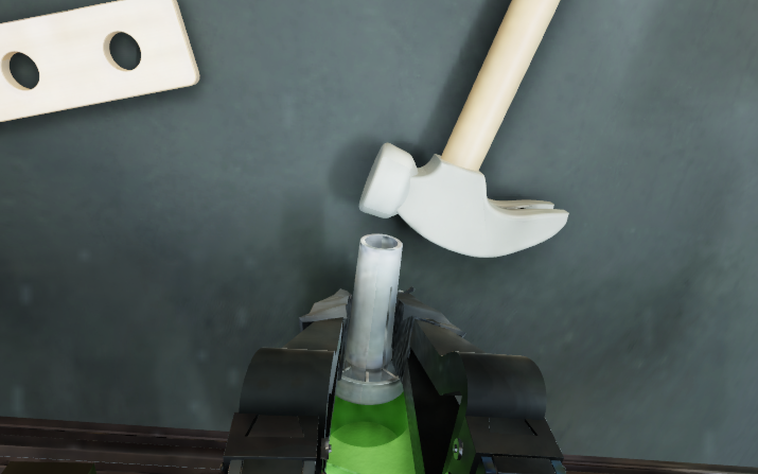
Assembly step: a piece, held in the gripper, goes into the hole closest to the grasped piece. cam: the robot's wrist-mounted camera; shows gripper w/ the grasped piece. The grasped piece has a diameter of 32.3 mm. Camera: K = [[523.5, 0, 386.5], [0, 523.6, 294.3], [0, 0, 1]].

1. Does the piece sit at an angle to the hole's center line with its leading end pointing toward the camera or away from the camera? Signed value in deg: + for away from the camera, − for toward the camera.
-12
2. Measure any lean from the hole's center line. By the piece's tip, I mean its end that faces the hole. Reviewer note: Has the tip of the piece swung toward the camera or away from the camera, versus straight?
The tip has swung 12° toward the camera.
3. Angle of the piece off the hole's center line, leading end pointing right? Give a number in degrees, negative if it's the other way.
-4
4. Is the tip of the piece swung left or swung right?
It's swung left.
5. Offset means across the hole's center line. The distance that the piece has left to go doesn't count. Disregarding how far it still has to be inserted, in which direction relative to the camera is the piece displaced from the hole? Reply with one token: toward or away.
away
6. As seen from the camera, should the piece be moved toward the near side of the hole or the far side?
near
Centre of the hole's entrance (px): (366, 405)
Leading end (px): (364, 378)
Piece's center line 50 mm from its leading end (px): (379, 257)
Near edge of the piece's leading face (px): (364, 407)
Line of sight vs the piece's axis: 52 deg
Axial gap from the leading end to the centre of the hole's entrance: 3.4 mm
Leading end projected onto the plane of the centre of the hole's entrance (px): (364, 384)
